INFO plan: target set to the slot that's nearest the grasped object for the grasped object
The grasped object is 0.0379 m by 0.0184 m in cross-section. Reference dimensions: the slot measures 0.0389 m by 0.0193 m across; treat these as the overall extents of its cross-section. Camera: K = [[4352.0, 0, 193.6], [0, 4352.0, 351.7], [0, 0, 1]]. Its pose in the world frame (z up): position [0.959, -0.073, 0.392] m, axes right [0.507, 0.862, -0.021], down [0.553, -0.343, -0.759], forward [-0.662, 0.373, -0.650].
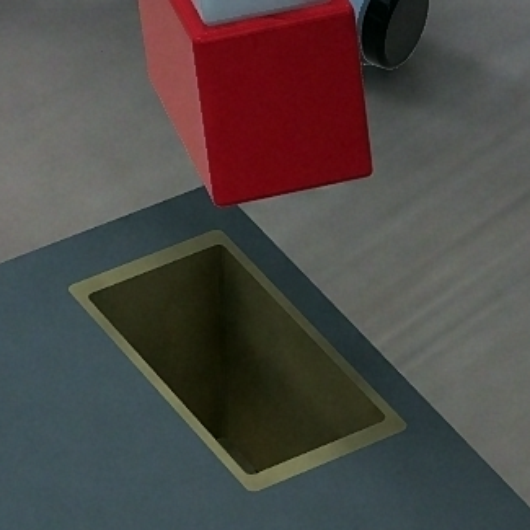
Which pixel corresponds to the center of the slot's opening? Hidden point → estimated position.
(234, 356)
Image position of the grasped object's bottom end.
(258, 127)
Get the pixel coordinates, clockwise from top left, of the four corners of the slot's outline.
(85, 295), (221, 242), (388, 418), (248, 476)
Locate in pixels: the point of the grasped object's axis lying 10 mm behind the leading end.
(248, 48)
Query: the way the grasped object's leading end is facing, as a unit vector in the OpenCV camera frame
[0.12, 0.88, 0.47]
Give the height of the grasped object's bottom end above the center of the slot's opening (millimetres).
35.5
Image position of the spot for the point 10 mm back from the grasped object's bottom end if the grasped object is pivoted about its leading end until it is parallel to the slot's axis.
(257, 57)
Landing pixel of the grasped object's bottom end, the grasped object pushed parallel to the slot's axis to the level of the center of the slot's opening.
(261, 361)
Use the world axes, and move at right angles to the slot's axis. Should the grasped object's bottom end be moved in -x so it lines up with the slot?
Yes
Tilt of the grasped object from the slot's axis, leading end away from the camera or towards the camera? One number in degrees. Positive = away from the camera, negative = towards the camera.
-12.5
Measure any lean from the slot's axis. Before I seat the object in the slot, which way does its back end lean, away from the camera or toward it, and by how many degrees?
Away from the camera, by 12.5 degrees.
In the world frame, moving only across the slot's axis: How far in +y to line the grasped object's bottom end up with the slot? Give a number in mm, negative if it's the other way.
-2.2
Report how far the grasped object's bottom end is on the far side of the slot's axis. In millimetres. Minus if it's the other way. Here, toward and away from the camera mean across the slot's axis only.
-1.2
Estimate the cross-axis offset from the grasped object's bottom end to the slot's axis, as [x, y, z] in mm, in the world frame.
[-2.7, -2.2, 0.0]
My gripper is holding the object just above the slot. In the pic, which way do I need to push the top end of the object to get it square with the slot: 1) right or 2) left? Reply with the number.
1
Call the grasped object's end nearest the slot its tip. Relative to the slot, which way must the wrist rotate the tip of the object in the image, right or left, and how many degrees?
Left, 5.9 degrees
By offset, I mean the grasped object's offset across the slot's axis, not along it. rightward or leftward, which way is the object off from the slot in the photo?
rightward
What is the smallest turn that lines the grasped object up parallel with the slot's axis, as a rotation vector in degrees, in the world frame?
[1, 14, 0]
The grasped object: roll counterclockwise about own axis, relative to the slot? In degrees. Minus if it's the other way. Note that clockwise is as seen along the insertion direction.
-17.5
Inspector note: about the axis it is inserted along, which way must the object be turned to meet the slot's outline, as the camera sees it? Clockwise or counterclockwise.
counterclockwise
